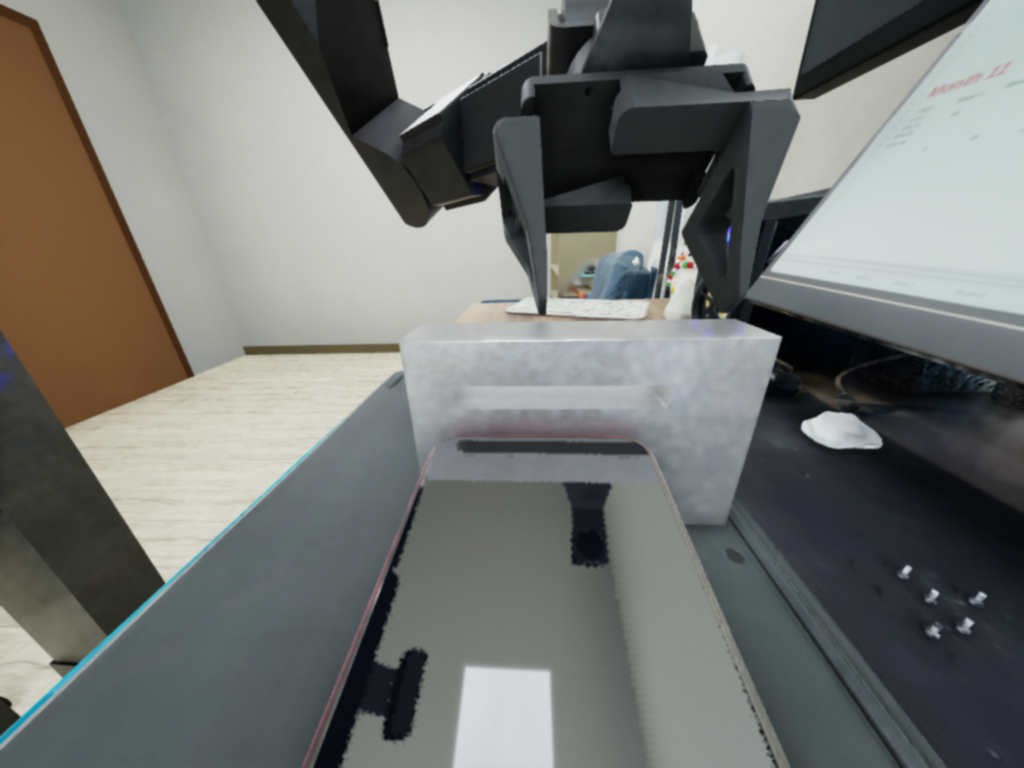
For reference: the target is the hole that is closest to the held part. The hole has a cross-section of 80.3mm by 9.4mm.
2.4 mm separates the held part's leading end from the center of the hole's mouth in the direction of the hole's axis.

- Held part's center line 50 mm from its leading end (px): (545,573)
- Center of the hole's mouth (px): (558,397)
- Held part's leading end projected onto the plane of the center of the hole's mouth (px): (538,437)
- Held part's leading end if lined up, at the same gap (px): (559,400)
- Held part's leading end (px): (538,440)
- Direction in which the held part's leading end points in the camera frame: [0.04, -0.51, 0.86]

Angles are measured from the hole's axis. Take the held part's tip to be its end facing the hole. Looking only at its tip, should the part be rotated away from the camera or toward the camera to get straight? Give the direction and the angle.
Away from the camera, 7.6°
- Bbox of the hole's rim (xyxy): [448, 385, 673, 409]
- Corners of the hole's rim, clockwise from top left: (448,386), (673,385), (669,409), (450,409)

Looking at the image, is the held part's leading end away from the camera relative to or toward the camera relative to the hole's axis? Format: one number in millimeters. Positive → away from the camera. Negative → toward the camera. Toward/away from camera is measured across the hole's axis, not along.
16.0
